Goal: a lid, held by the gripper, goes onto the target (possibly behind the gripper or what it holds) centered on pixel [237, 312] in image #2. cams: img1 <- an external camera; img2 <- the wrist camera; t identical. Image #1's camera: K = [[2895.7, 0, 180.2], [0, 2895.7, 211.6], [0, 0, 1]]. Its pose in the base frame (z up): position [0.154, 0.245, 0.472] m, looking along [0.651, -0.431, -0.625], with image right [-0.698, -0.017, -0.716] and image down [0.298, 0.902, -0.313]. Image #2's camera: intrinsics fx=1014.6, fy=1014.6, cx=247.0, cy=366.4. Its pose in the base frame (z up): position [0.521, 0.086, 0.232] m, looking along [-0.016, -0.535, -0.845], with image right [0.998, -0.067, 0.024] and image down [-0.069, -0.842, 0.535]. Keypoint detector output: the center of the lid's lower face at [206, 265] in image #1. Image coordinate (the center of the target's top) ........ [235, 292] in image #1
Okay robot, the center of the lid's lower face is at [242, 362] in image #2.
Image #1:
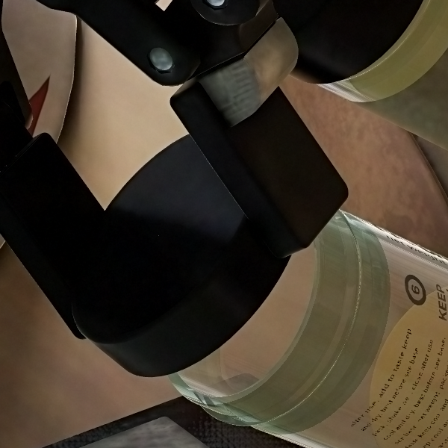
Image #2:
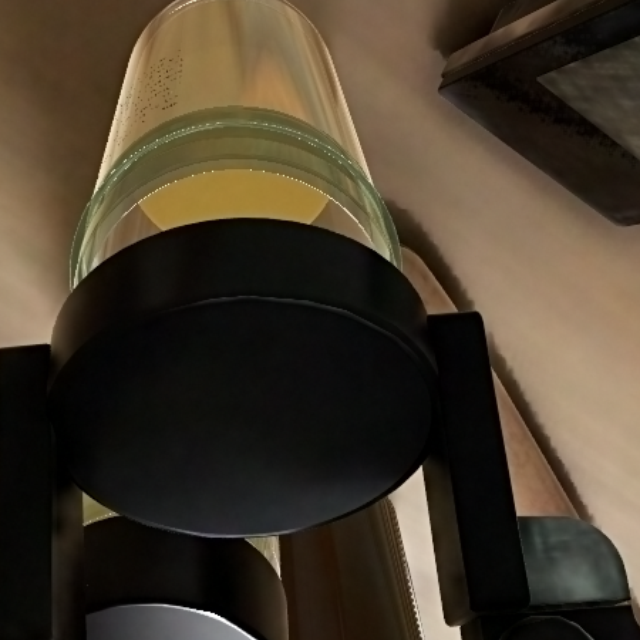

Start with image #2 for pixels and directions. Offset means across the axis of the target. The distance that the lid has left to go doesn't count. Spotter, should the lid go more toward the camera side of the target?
Yes
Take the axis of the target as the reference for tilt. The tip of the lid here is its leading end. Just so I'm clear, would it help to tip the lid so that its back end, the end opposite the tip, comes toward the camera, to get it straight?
Yes
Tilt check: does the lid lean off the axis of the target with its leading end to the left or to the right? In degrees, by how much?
Left, 0.7°
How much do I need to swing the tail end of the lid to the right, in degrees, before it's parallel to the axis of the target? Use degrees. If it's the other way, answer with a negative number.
-0.7
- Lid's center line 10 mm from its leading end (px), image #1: [171, 237]
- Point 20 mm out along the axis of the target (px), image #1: [161, 261]
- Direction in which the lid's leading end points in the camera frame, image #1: [0.68, 0.55, 0.48]
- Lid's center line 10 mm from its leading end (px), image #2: [245, 420]
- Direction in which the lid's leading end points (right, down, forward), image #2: [-0.04, -0.75, 0.66]
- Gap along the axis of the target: 7.8 mm
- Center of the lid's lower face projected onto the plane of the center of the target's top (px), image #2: [241, 333]
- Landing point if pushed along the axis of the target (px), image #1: [235, 277]
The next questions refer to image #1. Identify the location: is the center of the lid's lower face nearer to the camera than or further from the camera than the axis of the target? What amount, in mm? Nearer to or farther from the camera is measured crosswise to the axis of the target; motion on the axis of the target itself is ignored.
Further, 2.0 mm
